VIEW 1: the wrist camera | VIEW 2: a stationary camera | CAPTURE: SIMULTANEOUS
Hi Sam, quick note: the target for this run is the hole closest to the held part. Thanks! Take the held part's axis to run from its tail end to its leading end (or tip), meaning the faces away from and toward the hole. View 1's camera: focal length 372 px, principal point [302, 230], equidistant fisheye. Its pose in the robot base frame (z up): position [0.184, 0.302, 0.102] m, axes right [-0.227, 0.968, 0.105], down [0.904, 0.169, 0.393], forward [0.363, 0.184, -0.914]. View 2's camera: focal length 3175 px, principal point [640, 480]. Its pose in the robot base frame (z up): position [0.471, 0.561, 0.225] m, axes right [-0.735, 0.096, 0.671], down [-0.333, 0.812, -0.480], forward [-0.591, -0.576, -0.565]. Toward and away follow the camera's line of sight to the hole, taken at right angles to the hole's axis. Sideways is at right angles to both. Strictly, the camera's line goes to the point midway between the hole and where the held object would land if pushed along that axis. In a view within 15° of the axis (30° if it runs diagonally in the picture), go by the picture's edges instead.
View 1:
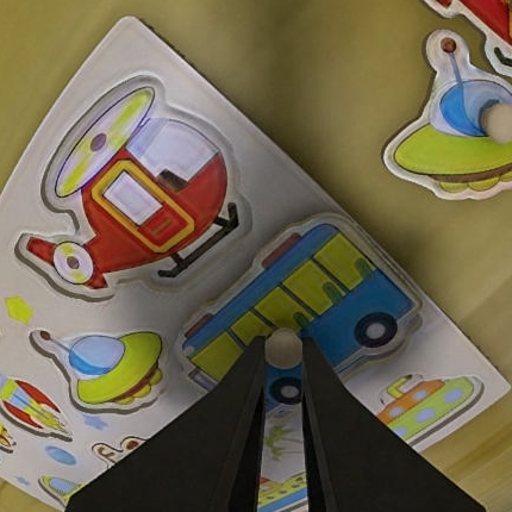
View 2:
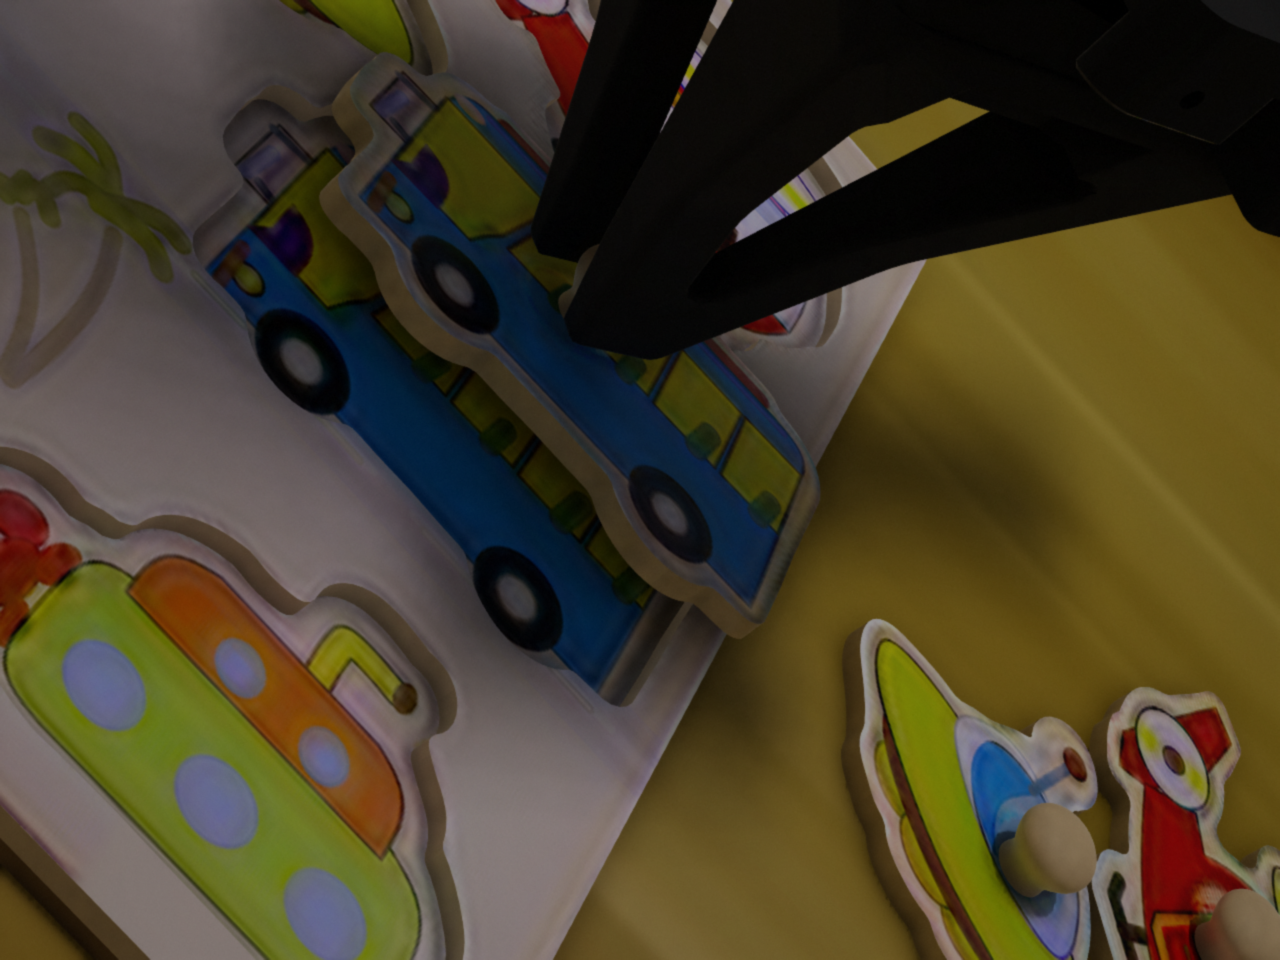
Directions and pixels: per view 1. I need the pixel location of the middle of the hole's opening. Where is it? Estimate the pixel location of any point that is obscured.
[303, 358]

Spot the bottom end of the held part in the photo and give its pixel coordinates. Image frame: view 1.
[286, 335]

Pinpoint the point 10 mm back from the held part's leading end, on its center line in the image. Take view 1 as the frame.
[285, 354]

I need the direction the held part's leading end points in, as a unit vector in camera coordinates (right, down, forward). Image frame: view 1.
[-0.01, -0.33, 0.94]

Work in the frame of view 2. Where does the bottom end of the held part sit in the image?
[558, 336]

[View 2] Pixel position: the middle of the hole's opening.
[458, 375]

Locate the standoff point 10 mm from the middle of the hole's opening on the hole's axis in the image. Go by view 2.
[513, 332]

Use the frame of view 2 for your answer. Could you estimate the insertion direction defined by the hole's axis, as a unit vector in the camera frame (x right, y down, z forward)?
[-0.67, 0.48, 0.56]

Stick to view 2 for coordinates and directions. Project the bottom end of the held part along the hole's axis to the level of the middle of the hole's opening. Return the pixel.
[535, 353]

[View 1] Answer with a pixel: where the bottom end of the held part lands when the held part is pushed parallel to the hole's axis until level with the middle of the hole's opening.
[285, 327]

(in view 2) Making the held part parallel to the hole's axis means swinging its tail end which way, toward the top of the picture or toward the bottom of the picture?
Down

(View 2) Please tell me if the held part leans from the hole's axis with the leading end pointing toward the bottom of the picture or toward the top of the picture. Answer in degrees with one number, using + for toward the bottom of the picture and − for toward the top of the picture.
2

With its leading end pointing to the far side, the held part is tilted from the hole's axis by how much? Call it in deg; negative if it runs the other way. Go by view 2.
-6

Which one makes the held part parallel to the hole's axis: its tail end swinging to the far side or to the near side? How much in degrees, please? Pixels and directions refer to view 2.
Near side, 6 deg

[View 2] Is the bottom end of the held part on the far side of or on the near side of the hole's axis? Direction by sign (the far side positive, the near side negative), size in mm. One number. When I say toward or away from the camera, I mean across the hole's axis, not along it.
15
